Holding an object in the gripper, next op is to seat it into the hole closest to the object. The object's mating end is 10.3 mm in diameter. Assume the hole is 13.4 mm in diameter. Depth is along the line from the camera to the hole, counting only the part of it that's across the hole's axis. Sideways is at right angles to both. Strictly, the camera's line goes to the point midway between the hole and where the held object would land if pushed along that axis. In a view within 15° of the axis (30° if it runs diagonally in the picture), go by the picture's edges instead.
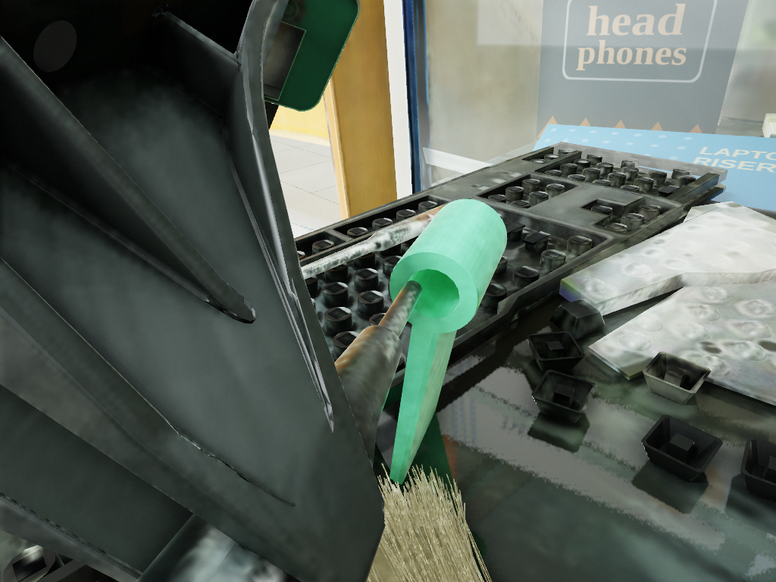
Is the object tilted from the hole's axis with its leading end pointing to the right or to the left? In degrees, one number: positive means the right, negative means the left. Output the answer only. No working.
-3
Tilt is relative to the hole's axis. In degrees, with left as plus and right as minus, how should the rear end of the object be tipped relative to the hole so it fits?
+3°
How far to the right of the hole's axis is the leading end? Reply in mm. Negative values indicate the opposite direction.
-4.5
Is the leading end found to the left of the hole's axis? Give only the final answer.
yes
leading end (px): (413, 288)
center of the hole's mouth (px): (432, 294)
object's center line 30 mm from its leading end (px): (368, 365)
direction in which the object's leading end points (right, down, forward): [0.32, -0.49, 0.81]
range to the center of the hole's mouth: 13.1 cm
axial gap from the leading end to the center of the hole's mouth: 2.9 mm
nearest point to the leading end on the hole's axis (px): (428, 299)
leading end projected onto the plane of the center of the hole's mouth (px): (416, 283)
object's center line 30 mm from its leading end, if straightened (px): (362, 362)
